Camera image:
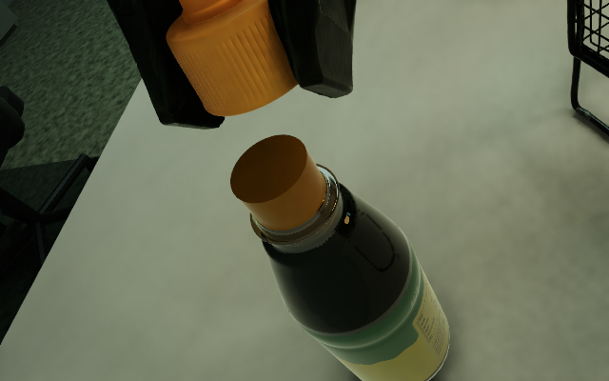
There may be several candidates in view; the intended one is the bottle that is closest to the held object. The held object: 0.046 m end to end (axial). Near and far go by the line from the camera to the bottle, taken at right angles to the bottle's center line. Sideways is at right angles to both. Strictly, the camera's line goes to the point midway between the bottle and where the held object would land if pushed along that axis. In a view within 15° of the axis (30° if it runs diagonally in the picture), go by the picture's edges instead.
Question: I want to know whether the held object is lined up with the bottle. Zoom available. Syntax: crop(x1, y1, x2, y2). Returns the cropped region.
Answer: crop(120, 0, 400, 280)
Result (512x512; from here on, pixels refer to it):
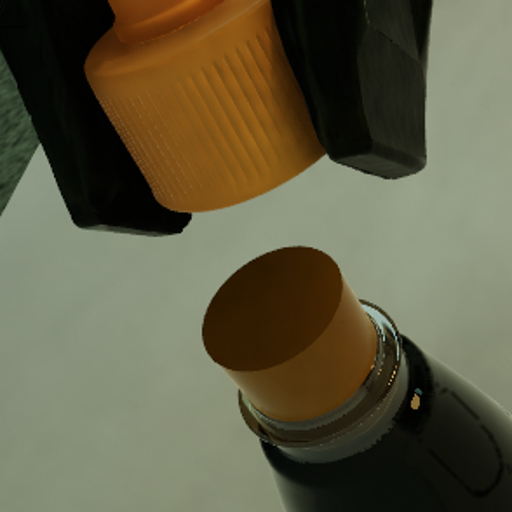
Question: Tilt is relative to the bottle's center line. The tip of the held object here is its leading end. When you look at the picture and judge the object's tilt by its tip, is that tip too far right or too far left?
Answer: The tip is too far left.
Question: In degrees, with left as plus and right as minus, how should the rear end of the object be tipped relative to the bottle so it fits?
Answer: +4°
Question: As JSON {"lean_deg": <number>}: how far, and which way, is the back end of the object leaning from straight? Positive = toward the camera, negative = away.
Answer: {"lean_deg": -9}
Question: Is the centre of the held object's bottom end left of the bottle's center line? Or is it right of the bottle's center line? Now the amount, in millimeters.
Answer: right, 12.2 mm
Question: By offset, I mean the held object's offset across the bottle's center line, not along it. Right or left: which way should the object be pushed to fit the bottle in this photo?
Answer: It should be pushed to the left.
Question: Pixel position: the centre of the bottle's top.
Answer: (270,306)
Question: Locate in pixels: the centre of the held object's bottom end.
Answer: (257,141)
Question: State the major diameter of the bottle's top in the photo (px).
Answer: 157 px
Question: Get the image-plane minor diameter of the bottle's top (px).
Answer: 103 px
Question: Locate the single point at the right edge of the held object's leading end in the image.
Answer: (356,81)
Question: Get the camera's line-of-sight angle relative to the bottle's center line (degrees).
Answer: 49 degrees
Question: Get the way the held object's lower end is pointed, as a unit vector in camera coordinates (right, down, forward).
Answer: [0.40, 0.69, 0.60]
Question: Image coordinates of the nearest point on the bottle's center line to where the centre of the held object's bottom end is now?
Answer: (178,182)
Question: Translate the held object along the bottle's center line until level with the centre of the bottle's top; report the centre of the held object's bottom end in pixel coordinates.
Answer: (339,272)
